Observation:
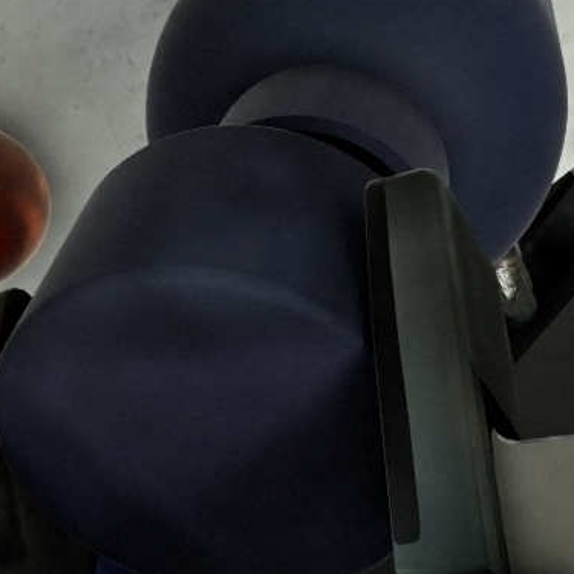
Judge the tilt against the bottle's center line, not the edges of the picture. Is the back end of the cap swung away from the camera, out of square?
Yes
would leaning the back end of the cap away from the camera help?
no
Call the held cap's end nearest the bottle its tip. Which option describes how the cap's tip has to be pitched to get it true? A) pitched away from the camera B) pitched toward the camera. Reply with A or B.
A
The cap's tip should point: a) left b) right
b
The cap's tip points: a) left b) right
a
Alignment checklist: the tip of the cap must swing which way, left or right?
right
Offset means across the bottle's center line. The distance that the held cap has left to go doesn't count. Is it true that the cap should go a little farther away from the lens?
Yes
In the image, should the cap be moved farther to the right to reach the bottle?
Yes
